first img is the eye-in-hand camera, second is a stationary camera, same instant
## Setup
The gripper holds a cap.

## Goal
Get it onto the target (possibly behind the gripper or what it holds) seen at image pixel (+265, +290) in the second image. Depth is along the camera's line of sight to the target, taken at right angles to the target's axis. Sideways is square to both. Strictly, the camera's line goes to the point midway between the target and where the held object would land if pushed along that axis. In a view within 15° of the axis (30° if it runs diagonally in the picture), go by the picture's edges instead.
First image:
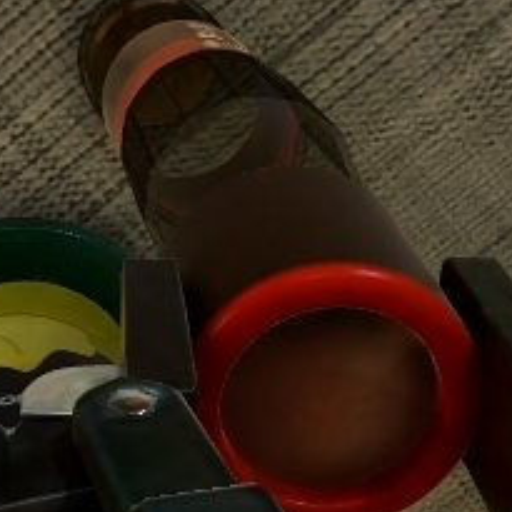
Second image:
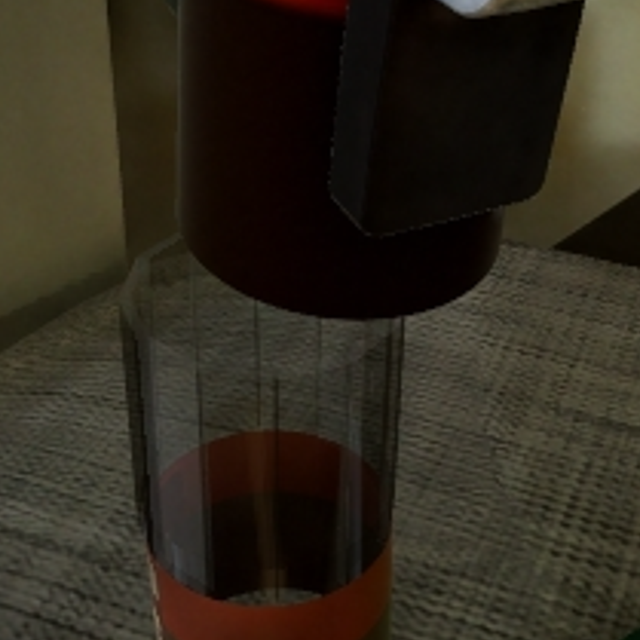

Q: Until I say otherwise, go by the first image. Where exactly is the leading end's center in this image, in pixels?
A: (283, 286)
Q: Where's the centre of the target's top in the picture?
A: (252, 203)
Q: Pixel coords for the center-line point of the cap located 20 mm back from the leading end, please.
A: (303, 348)
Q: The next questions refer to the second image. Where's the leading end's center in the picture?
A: (340, 218)
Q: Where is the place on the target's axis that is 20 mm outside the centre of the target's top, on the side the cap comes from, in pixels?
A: (263, 136)
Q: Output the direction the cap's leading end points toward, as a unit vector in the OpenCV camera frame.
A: [-0.11, 0.79, 0.60]
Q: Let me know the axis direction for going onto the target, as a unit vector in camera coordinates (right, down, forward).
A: [-0.03, 0.83, 0.56]
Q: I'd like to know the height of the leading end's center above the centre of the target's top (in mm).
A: 4 mm
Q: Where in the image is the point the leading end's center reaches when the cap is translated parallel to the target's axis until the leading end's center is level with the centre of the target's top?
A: (339, 246)
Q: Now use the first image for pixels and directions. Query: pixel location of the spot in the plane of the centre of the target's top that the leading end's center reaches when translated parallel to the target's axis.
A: (277, 276)
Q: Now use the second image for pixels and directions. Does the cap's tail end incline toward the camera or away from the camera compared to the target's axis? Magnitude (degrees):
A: Toward, 3°
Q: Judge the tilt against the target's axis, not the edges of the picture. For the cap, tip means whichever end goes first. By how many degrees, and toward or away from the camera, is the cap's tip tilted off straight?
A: 3 degrees, away from the camera.
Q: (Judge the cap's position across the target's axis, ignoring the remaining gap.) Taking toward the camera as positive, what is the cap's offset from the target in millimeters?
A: -9 mm
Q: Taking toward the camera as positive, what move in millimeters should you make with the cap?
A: 9 mm
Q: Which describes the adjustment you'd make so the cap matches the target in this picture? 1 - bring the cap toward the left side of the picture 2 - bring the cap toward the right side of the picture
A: 1
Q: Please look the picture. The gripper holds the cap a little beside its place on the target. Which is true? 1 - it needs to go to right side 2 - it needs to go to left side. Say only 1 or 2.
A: 2
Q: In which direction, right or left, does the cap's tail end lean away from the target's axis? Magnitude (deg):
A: Right, 4°
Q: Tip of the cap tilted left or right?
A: Left
